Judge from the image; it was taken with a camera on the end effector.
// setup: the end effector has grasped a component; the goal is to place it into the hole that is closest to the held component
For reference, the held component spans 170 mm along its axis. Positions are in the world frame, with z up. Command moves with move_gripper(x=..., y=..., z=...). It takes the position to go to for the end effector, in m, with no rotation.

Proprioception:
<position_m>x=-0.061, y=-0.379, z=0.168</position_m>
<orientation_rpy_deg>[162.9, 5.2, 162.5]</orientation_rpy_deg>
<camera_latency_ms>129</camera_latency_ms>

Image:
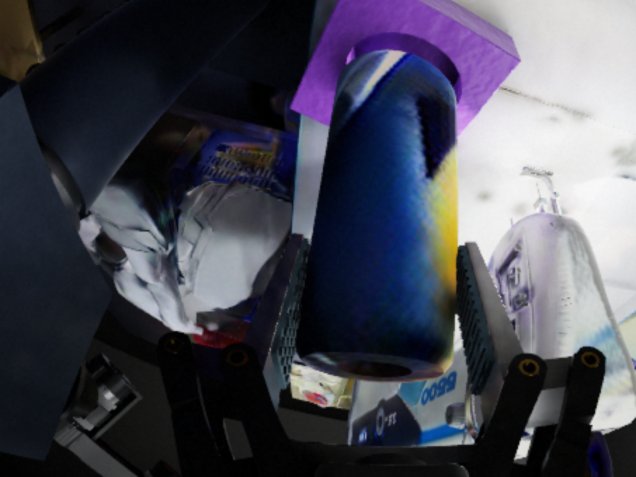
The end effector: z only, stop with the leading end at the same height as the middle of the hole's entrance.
move_gripper(x=-0.061, y=-0.379, z=0.158)
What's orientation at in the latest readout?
[162.9, 5.2, 162.5]
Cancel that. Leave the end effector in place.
move_gripper(x=-0.061, y=-0.379, z=0.168)
